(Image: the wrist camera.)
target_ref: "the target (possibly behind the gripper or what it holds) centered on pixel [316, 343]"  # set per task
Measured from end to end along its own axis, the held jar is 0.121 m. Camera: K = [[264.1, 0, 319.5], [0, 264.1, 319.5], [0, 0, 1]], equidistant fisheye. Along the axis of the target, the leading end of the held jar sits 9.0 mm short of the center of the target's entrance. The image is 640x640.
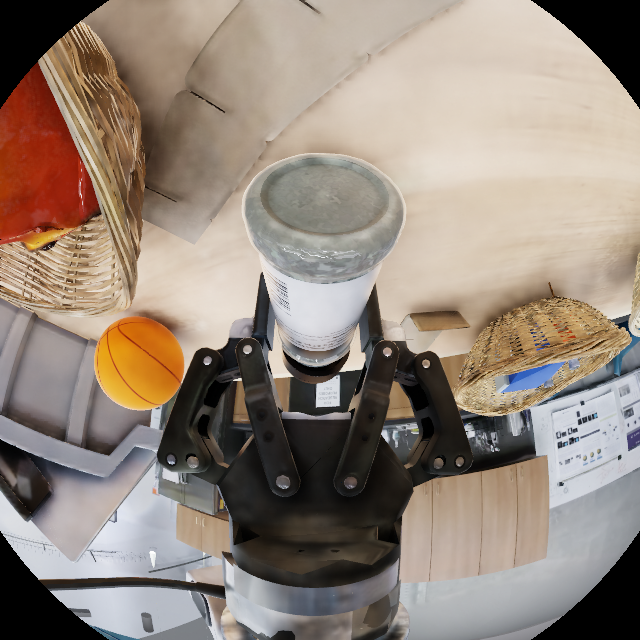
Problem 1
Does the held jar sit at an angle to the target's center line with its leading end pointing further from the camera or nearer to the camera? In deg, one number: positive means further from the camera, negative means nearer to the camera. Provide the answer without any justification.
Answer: +7
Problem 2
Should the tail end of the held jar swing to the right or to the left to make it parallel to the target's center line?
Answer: right
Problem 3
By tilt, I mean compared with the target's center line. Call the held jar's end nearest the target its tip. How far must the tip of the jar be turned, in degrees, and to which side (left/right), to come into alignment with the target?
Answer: 5 degrees, left
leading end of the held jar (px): (315, 337)
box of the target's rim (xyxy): [287, 317, 344, 371]
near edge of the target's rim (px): (308, 370)
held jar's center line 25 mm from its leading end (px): (316, 323)
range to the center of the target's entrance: 18.9 cm
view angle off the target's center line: 26°
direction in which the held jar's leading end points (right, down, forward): [-0.04, 0.41, 0.91]
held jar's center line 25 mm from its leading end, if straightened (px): (321, 319)
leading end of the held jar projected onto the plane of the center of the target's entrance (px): (313, 343)
